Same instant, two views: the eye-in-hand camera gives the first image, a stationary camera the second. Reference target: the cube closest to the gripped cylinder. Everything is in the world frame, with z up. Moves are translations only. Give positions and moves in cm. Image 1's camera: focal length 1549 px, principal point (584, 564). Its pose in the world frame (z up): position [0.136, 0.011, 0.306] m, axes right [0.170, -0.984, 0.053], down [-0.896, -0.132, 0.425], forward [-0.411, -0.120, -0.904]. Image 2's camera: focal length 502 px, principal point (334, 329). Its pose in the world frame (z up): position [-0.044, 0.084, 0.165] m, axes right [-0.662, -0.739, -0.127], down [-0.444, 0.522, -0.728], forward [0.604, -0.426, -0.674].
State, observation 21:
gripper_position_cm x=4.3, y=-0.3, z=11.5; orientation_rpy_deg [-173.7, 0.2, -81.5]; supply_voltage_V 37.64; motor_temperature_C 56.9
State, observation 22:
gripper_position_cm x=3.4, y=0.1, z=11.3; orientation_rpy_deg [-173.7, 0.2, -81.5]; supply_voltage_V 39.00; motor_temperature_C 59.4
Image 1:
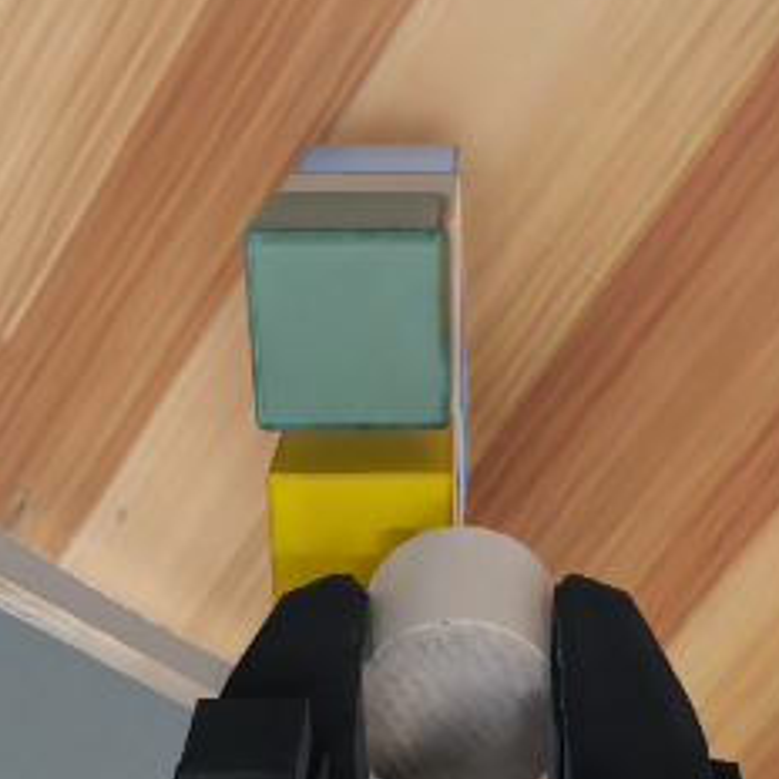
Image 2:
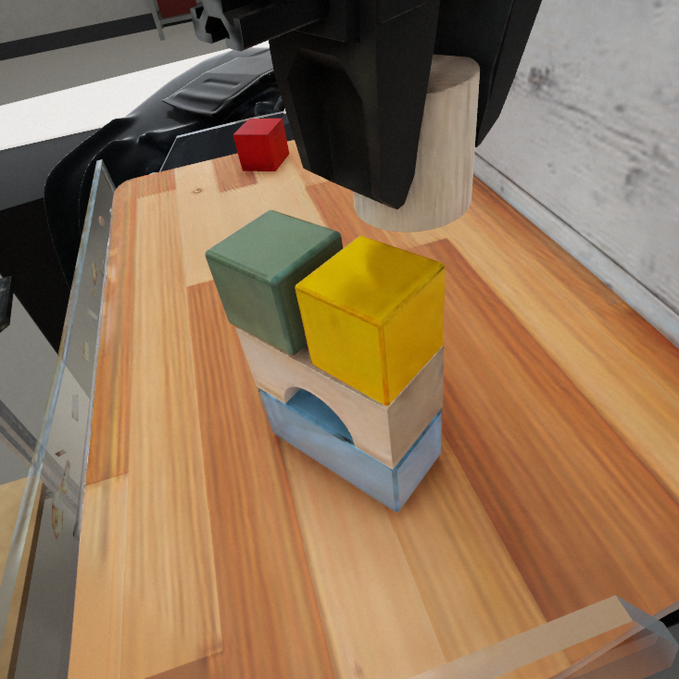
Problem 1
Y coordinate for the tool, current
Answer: 0.1 cm

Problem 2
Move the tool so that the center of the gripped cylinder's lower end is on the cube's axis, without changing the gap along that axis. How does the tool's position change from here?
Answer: x=0.0, y=1.6, z=0.0

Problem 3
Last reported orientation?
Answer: [-173.7, 0.2, -81.5]

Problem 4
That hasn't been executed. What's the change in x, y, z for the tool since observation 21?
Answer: x=-0.9, y=0.4, z=-0.2
